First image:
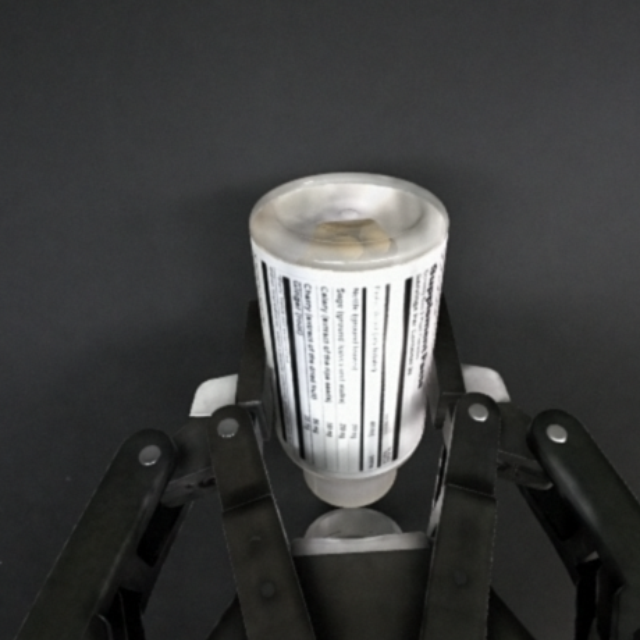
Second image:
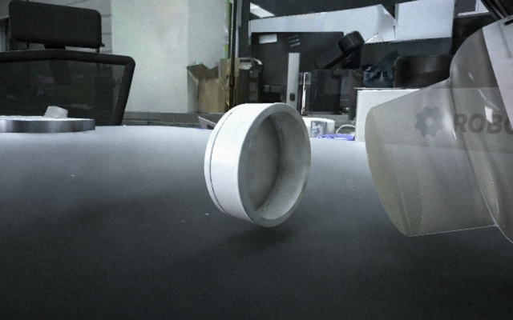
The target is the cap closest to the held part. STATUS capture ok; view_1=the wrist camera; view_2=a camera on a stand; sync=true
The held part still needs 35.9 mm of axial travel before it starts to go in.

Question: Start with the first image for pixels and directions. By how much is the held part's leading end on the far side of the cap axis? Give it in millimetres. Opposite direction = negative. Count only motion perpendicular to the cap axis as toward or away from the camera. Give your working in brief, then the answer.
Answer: The first image: leading end at (350, 464), cap at (354, 540)
The second image: leading end at (395, 169), cap at (279, 165)
Let g be the gap along the axis, d the offset away from the first image's camera, and s the offset to the right in the first image
s ≈ -1.6 mm
In the first image it looks 25.3 mm out along the axis: 0.76 g + 0.65 d = 25.3
In the second image it looks -3.4 mm across the axis (down is positive): 0.99 d + 0.14 s = -3.4
Solving: g = 36.0 mm, d = -3.2 mm
=> -3.2
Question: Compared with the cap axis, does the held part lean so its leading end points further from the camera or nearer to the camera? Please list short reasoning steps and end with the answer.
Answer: If it were straight, the held part would be seen about 57° from end-on
It's seen about 36° from end-on
Its back end leans 57 - 36 = 21° nearer to the camera, so its leading end points further from the camera
=> further
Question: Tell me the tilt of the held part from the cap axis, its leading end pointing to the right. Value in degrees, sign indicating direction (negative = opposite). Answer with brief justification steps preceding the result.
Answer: Leading end at (350, 464)
50 mm back along its center line: (349, 365)
If it were straight, that would be at (349, 336)
The difference has a component of 0.1 px to the right
At about 3.02 px/mm, that's 0.1 / 3.02 = 0.0 mm
Its back end leans asin(0.0 / 50) = 0° that way
=> 0
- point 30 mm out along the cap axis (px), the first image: (354, 473)
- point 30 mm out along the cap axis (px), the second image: (370, 178)
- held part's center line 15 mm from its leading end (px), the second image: (458, 153)
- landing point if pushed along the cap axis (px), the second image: (282, 155)
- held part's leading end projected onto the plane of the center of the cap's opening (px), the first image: (350, 546)
